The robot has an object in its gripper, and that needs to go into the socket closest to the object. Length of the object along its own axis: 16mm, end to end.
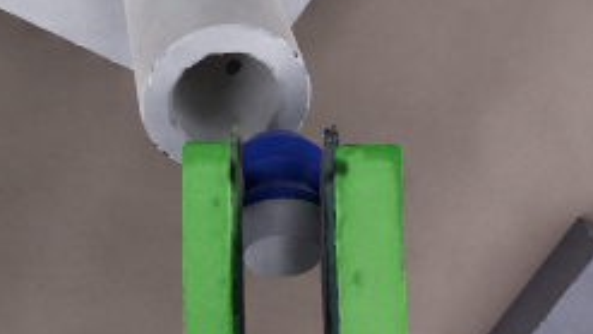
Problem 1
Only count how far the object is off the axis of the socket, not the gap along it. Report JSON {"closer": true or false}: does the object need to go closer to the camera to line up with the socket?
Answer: {"closer": true}

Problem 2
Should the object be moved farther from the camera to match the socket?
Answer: No

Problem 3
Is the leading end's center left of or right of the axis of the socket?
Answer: right

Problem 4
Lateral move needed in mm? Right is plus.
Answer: -4.5 mm

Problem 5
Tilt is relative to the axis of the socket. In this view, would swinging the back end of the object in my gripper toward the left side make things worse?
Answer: Yes

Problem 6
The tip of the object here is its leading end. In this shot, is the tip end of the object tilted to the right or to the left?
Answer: It's tilted to the right.

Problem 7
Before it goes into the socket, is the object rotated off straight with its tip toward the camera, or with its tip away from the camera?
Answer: It's rotated with its tip toward the camera.

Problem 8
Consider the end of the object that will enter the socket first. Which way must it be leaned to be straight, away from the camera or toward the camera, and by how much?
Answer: Away from the camera, 15.3°

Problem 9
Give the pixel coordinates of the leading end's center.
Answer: (277,152)

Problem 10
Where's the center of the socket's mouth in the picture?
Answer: (226,102)

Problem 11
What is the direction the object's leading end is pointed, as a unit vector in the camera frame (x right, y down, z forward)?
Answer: [-0.03, -0.78, 0.62]

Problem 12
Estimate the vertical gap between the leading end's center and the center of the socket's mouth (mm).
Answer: 2.2

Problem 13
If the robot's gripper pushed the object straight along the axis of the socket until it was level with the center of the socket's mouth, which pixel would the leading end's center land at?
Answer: (274,142)
